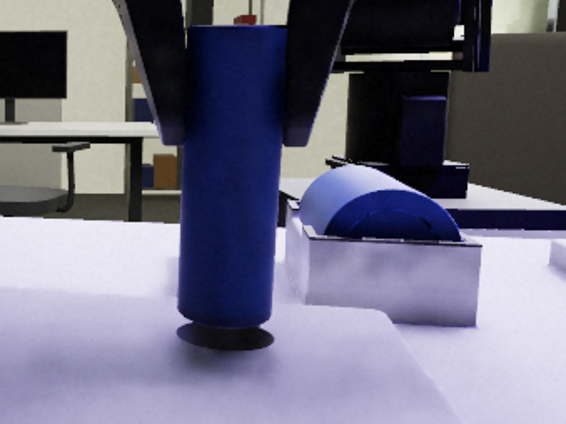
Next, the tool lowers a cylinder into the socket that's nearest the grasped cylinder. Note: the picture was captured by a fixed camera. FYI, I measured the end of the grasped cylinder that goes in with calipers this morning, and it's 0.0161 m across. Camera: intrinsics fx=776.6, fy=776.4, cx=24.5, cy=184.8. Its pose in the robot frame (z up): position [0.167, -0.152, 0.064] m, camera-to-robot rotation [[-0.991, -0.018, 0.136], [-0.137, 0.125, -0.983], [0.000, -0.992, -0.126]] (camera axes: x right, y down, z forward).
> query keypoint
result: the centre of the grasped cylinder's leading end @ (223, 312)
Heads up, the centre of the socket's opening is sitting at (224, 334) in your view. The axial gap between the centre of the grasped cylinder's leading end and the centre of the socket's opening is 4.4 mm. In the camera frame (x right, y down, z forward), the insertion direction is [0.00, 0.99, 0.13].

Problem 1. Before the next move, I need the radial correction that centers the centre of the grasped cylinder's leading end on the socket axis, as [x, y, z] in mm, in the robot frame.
[-0.5, -1.5, 0.0]
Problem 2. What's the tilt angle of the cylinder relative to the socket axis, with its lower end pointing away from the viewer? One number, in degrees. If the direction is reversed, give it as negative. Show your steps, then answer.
If it were straight, the cylinder would be seen about 74° from end-on
It's seen about 69° from end-on
Its upper end leans 74 - 69 = 5° toward the viewer, so its lower end points away from the viewer
Answer: +5
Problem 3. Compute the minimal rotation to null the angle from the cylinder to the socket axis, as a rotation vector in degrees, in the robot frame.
[5, 0, 0]
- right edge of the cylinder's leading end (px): (271, 316)
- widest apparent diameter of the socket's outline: 98 px
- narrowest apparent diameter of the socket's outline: 29 px
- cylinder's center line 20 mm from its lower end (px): (228, 201)
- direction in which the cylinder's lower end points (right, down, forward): [0.01, 0.98, 0.21]
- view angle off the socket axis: 72°
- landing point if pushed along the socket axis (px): (222, 336)
